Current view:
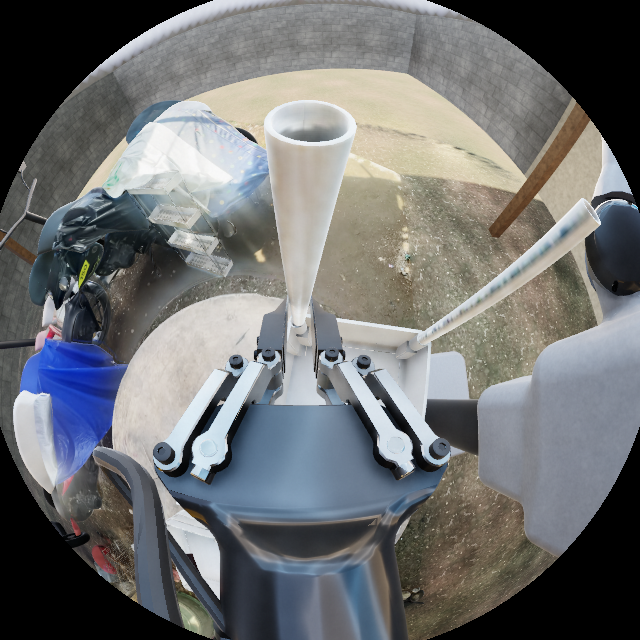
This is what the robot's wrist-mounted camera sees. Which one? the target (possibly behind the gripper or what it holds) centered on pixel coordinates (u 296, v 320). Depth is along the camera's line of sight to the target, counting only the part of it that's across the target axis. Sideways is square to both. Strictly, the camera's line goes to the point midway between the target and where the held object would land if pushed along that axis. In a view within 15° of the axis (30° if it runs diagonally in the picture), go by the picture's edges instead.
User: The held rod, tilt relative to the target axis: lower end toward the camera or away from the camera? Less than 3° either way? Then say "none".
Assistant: Away
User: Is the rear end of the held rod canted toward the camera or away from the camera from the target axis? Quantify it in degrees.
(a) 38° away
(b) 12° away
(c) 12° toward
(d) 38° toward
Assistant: c
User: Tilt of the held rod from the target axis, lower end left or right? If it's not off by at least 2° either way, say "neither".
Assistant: Left
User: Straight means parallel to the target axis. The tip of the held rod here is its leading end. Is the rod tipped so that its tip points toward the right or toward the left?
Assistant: Its tip points toward the left.
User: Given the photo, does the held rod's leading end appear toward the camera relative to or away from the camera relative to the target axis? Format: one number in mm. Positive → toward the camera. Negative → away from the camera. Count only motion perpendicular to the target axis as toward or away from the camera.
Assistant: +1.5
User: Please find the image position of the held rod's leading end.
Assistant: (298, 319)
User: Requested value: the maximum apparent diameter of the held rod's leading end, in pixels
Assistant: 12 px
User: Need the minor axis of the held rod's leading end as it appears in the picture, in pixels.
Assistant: 12 px
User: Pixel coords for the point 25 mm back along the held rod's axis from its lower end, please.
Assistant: (298, 316)
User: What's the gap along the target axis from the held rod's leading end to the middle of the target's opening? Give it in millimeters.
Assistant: Unclear at this size: about 0 to 23 mm. A closer look would settle it.
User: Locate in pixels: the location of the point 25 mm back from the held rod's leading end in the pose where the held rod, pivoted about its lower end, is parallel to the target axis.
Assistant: (295, 312)
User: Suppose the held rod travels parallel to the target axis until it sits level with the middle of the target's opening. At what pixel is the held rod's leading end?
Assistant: (299, 320)
